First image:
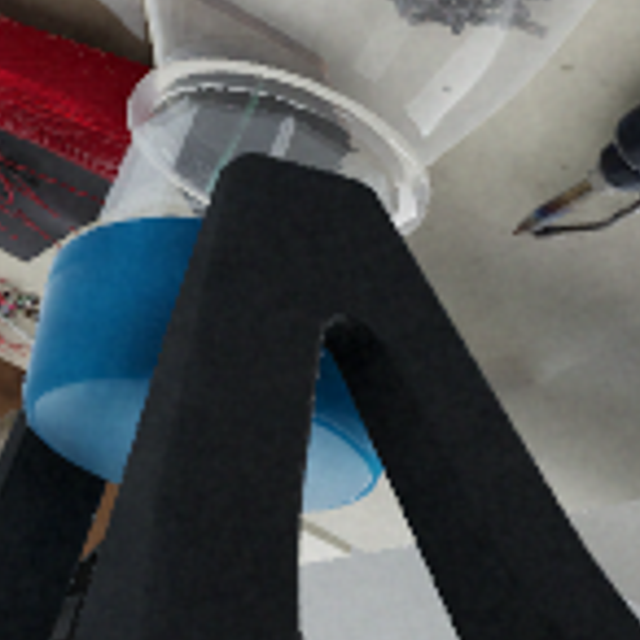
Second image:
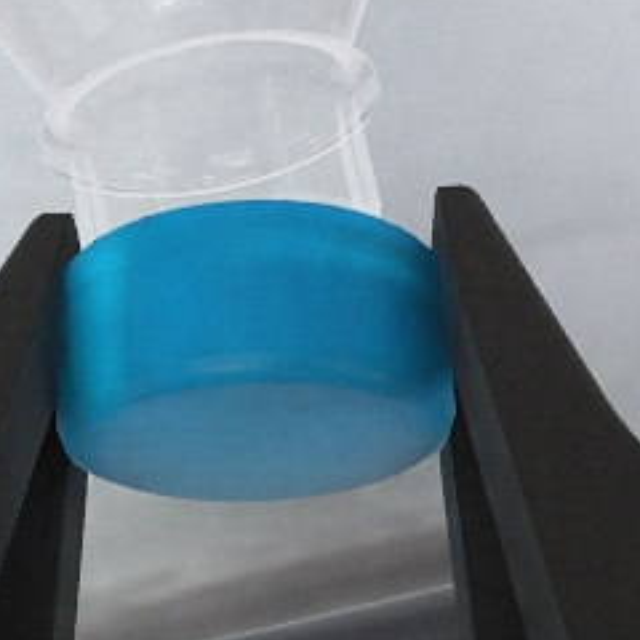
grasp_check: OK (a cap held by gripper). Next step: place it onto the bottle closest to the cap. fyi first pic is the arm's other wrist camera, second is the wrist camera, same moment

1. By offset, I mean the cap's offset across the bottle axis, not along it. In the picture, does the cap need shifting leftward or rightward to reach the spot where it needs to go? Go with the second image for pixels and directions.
It needs shifting leftward.

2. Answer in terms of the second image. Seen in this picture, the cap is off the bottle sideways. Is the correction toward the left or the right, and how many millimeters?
Toward the left, 0.6 mm

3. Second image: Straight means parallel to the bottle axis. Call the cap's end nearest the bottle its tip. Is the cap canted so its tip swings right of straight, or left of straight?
Right

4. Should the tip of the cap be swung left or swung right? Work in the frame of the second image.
It should be swung left.

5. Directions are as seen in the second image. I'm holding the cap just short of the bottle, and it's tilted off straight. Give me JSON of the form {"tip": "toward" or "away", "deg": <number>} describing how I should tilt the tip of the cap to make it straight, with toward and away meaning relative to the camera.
{"tip": "toward", "deg": 7.8}

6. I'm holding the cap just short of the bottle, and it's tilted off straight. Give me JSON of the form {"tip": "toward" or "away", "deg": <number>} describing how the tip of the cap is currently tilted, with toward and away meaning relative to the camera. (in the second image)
{"tip": "away", "deg": 7.8}
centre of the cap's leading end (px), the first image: (219, 303)
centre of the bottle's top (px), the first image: (232, 270)
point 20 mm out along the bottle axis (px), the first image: (158, 472)
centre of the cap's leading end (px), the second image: (252, 287)
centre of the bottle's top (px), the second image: (238, 254)
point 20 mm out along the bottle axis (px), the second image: (284, 483)
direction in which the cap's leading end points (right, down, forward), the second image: [-0.03, -0.85, 0.52]
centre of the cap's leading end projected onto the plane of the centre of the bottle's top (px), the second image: (245, 252)
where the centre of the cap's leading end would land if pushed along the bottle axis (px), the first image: (230, 272)

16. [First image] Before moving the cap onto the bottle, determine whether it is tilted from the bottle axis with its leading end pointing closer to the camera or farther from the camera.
farther
